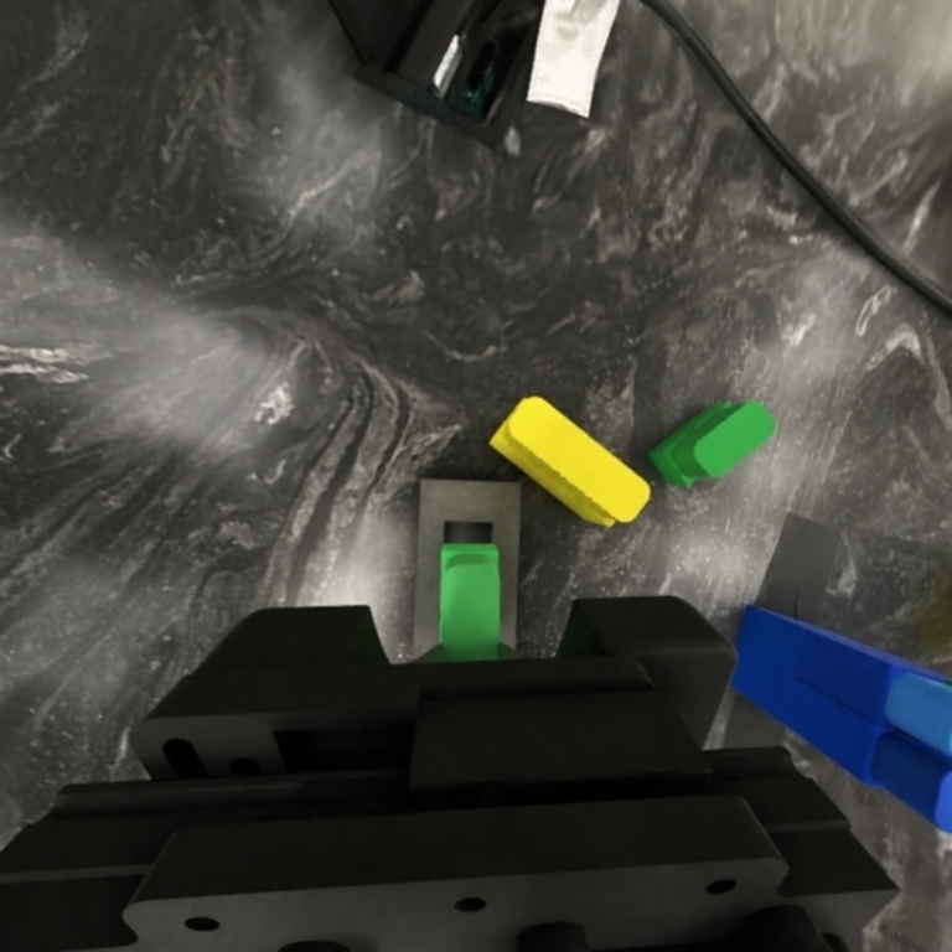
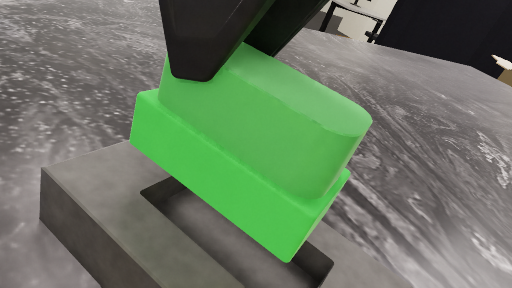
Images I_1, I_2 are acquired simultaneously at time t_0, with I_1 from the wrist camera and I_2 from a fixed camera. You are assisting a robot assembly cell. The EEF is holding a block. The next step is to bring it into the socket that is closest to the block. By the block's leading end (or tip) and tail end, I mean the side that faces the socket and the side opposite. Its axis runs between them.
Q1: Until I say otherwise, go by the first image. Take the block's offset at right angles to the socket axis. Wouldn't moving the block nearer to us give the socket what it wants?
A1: Yes
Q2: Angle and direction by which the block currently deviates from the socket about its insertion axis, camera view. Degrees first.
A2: 1.8° counterclockwise
